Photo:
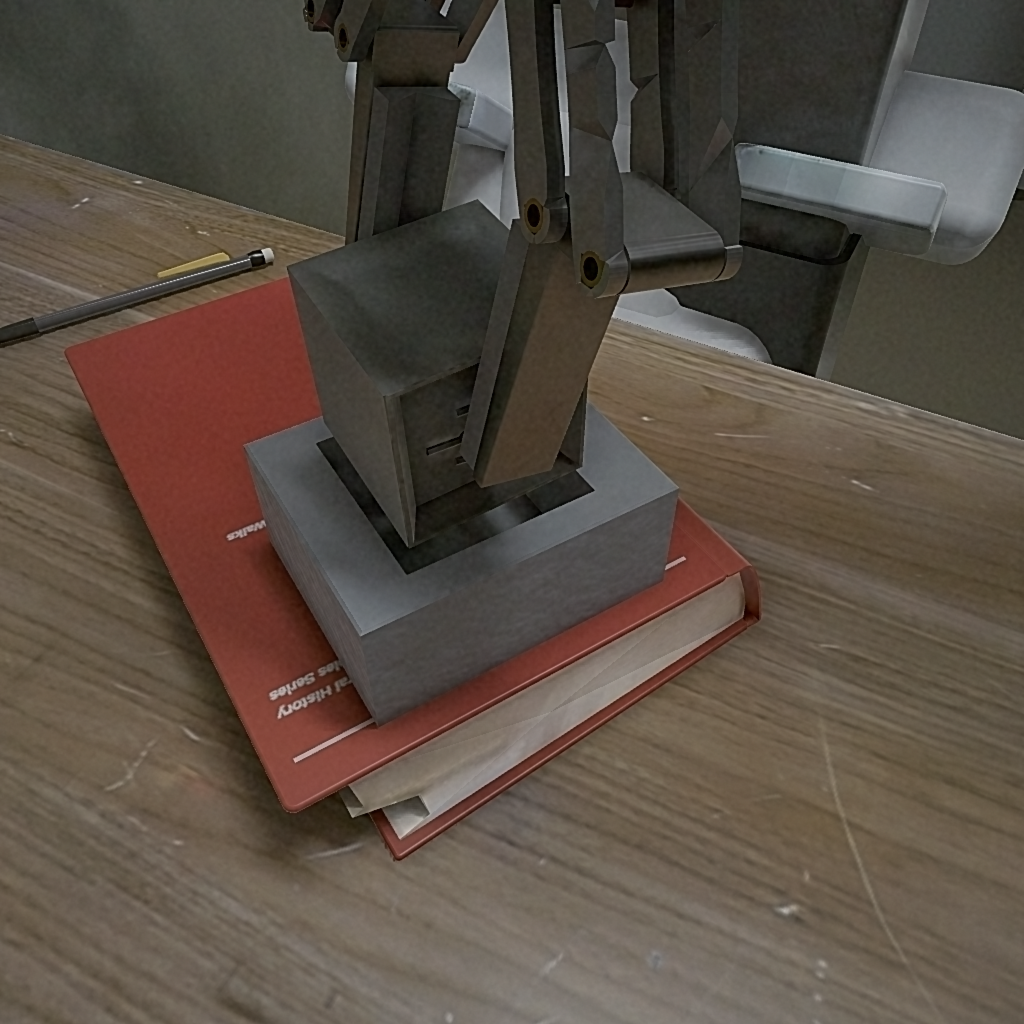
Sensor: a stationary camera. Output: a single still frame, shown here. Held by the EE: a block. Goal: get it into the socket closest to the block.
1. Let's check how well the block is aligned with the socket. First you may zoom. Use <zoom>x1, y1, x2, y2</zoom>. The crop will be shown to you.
<zoom>170, 250, 740, 820</zoom>
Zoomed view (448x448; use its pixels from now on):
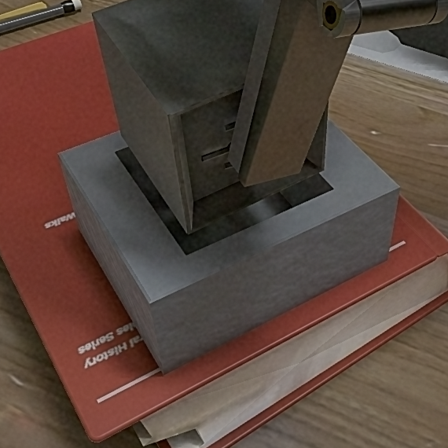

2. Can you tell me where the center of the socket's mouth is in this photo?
(221, 170)

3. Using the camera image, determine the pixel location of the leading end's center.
(220, 152)

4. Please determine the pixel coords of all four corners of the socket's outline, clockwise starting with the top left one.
(114, 151), (250, 100), (334, 189), (186, 255)

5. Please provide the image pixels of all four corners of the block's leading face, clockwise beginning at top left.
(120, 134), (247, 82), (324, 170), (188, 235)

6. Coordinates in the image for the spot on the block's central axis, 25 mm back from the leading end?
(215, 100)

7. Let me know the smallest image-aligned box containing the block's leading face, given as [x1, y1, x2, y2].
[120, 82, 324, 235]

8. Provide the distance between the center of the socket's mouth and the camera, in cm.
27.3 cm

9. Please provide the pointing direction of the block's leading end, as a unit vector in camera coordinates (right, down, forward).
[0.02, 0.63, 0.78]

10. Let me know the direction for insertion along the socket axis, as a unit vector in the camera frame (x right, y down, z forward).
[0.00, 0.69, 0.72]

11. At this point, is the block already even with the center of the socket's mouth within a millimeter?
no

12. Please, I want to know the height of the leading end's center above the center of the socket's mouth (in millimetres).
8

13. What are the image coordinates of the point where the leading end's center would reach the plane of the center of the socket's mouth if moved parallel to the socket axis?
(221, 167)

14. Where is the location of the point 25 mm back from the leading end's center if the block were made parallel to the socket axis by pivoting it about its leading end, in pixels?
(216, 96)

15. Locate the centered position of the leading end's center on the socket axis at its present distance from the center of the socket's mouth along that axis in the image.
(220, 154)

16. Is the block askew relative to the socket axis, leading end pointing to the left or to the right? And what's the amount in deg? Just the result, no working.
1° right

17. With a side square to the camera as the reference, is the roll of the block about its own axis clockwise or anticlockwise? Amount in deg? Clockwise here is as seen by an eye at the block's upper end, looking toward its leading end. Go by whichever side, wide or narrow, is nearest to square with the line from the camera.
25° anticlockwise

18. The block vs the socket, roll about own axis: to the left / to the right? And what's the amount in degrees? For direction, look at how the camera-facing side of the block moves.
0°

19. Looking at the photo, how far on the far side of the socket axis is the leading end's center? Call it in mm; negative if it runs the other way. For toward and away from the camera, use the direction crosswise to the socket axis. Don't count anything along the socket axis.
1

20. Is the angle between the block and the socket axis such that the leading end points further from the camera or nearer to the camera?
further

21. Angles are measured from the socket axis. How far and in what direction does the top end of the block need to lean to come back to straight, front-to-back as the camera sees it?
5° away from the camera
